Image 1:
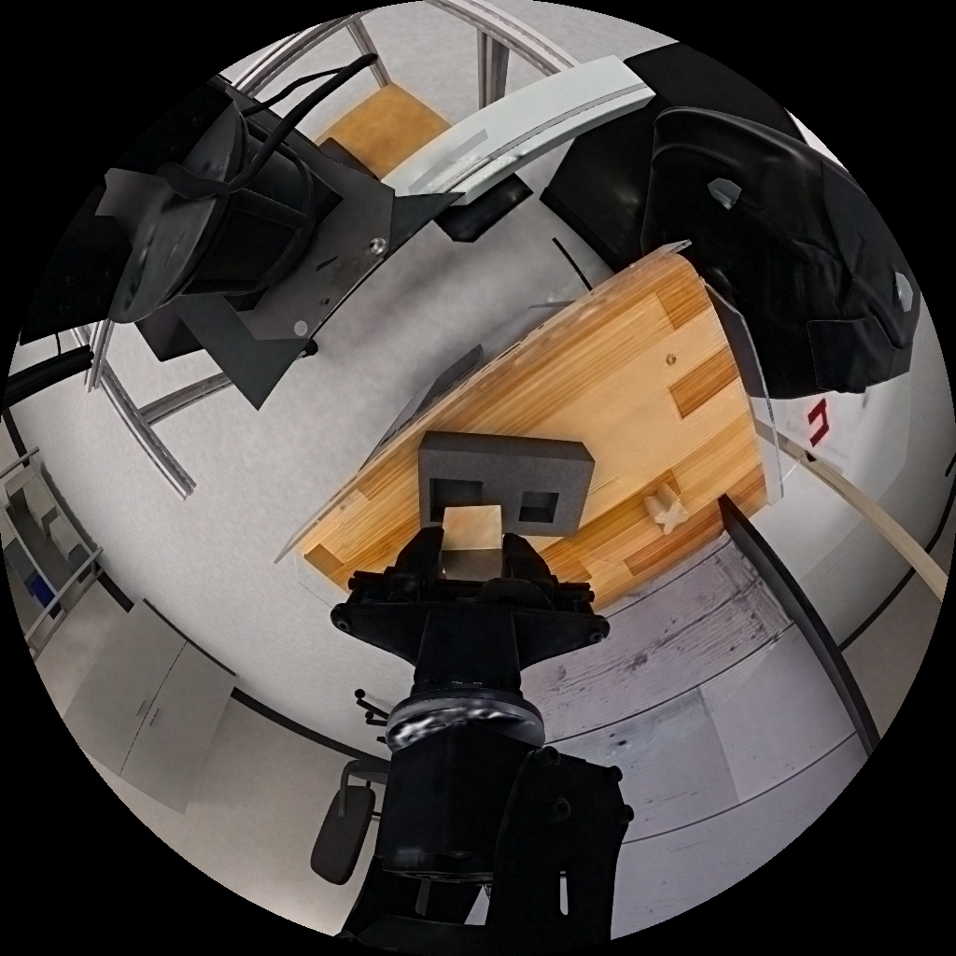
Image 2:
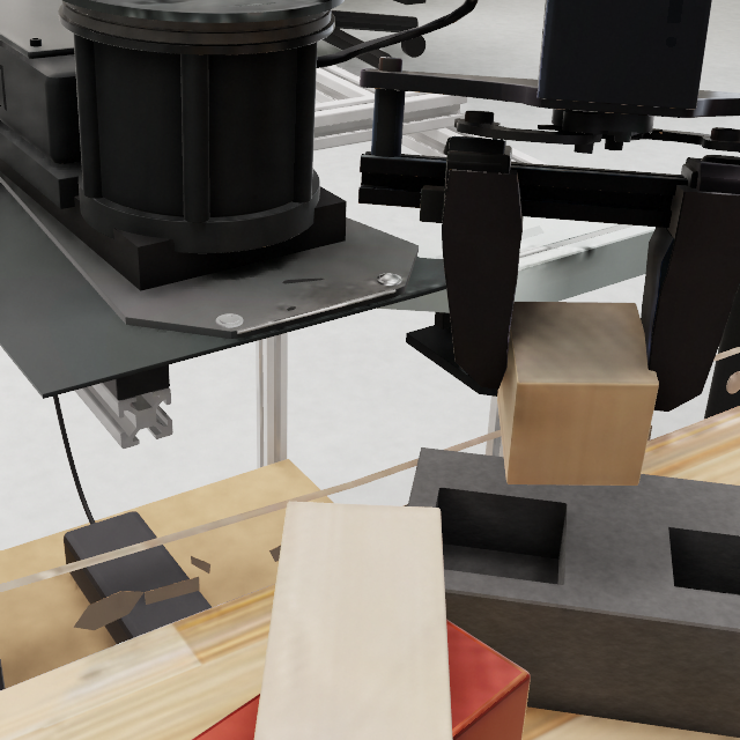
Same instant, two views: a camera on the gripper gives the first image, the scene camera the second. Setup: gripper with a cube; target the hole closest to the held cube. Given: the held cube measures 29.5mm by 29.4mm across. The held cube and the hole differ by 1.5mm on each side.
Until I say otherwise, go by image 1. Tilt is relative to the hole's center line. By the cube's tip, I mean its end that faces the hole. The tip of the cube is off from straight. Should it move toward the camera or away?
away

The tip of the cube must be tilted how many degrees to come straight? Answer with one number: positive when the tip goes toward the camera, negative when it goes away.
-10°

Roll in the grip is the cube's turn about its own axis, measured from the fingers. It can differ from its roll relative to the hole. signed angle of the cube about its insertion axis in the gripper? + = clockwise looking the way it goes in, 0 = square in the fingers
-8°

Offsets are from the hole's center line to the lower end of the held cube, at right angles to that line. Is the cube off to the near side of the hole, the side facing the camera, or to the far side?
near

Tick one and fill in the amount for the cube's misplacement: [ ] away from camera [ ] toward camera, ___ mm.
Toward camera, 3.4 mm

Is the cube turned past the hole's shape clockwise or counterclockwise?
counterclockwise

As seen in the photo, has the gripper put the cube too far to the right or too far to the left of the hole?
It has put it too far to the right.

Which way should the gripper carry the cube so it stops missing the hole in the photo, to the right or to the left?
It should carry it to the left.

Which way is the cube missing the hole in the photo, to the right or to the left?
It's missing it to the right.
